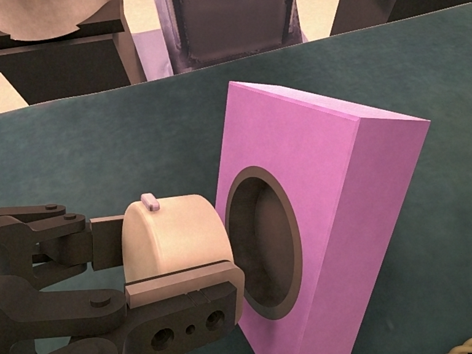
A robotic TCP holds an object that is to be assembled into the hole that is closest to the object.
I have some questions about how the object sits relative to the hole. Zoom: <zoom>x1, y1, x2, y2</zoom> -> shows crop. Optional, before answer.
<zoom>80, 64, 370, 354</zoom>
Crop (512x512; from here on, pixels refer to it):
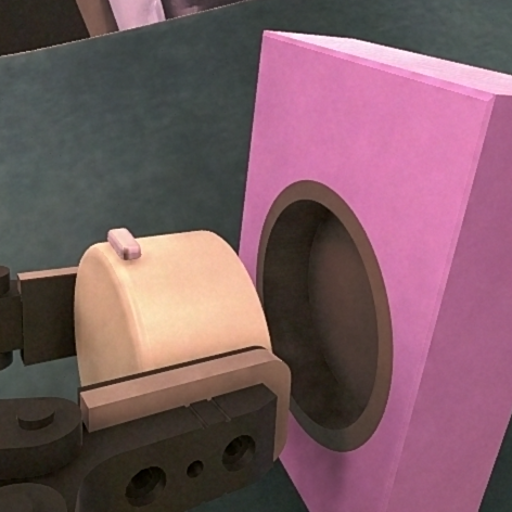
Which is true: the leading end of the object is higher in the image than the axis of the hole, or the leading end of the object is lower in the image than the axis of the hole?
Lower
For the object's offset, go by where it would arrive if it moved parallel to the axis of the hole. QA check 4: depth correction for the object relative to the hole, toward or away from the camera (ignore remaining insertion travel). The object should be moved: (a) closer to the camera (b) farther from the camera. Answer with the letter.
a
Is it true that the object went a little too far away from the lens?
Yes
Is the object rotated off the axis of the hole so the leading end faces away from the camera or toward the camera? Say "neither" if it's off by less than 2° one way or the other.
Away
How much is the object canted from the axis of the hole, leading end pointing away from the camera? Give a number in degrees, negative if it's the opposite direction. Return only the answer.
5.7
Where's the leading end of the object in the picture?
x=214, y=342
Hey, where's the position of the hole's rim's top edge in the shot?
x=291, y=203
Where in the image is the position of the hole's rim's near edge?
x=373, y=299
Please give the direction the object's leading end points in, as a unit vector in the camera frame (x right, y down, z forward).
[0.84, -0.08, 0.54]
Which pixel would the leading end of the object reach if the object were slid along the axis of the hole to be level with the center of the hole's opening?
x=309, y=325
